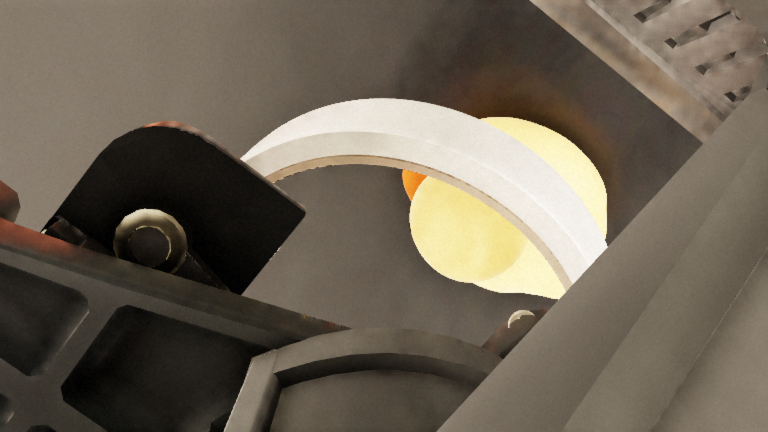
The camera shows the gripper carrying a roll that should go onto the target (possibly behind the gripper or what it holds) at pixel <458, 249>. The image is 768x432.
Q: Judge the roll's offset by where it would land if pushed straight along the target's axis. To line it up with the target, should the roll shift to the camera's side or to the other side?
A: the camera's side
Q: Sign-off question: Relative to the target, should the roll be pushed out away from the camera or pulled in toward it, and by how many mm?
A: In toward the camera, 9 mm
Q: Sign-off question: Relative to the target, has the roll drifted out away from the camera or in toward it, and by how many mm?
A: Out away from the camera, 9 mm
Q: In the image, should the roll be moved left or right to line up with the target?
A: Right
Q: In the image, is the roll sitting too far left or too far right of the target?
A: Left
